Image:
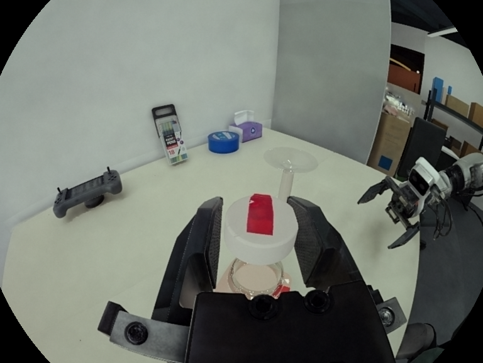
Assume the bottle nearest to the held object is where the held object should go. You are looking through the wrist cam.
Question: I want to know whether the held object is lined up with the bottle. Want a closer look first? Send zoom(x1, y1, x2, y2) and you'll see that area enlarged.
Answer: zoom(180, 180, 330, 330)
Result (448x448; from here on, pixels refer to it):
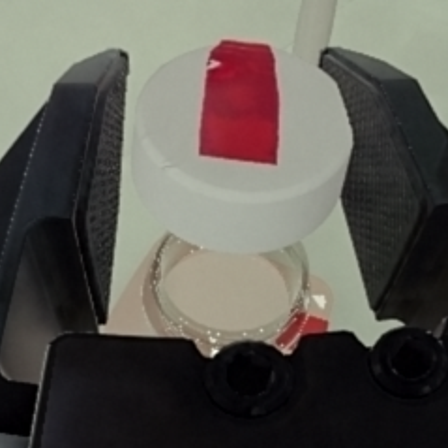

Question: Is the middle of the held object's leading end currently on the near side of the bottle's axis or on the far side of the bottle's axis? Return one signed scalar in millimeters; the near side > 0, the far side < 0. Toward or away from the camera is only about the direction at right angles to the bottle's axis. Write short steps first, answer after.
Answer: Lower end at [238, 162], bottle at [232, 264]
Gap along the axis ≈ 30.1 mm
Pushed straight on, it lands at [225, 245]
Its miss has a component of 18.5 px to the far side
Scale that way ≈ 3.72 px/mm
Offset = 18.5 / 3.72 = 5.0 mm
Answer: -5.0

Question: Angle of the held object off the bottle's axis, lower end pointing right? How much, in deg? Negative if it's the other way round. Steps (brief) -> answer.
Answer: Lower end at [238, 162]
10 mm back along its center line: [244, 126]
If it were straight, that would be at [244, 126]
The difference has a component of 0.1 px left
At about 5.69 px/mm, that's 0.1 / 5.69 = 0.0 mm
Its tail end leans asin(0.0 / 10) = 0° that way
Answer: 0

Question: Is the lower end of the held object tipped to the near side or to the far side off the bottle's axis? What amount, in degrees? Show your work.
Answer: If it were straight, the held object would be seen about 40° from end-on
It's seen about 40° from end-on
Its tail end leans 40 - 40 = 0°
Answer: 0°

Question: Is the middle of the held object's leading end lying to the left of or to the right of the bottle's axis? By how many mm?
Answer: 2.3 mm left

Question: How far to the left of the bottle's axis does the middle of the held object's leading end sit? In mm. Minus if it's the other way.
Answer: 2.3

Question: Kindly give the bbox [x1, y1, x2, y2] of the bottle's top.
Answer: [152, 202, 310, 336]

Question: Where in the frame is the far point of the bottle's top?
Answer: [242, 203]

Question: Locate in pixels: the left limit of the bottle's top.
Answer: [154, 251]

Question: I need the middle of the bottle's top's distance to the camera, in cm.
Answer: 12.5 cm

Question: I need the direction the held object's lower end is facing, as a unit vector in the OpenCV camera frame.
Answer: [-0.02, 0.83, 0.56]

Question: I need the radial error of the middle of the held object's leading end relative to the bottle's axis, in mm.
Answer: 5.5
